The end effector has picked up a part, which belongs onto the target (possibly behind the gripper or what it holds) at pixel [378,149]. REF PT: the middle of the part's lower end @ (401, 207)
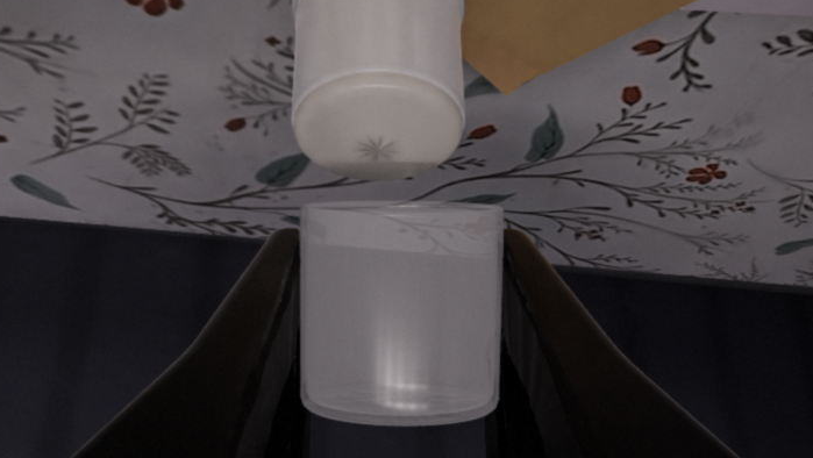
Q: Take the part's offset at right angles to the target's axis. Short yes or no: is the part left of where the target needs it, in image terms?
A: No
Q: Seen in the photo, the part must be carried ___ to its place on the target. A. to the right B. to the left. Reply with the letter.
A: B
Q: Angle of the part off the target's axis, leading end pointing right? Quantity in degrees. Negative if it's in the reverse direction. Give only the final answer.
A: 1.3
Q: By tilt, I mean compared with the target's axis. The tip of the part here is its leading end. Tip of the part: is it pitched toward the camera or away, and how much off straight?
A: Toward, 26.3°
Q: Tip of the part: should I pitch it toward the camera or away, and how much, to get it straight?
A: Away, 26.3°
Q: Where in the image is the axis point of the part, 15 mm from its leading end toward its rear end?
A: (400, 324)
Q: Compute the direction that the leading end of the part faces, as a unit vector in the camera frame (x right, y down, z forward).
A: [0.01, -1.00, 0.01]
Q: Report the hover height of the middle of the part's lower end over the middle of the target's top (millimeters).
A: 9
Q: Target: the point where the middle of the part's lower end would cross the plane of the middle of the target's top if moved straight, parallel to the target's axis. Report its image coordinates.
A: (400, 151)
